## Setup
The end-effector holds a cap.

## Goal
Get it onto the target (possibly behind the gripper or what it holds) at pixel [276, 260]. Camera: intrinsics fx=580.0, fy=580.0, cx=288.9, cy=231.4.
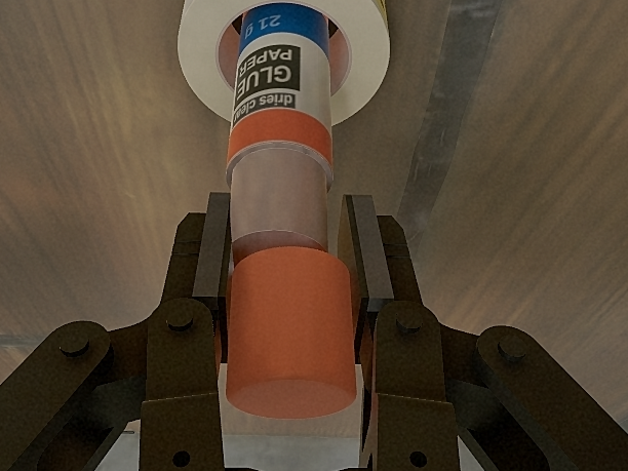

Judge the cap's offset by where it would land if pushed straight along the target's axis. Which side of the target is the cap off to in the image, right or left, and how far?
Right, 3.5 mm
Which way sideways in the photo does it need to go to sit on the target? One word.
left
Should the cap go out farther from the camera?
No
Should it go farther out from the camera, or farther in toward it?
Farther in toward the camera, 2.8 mm.
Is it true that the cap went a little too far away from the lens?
Yes
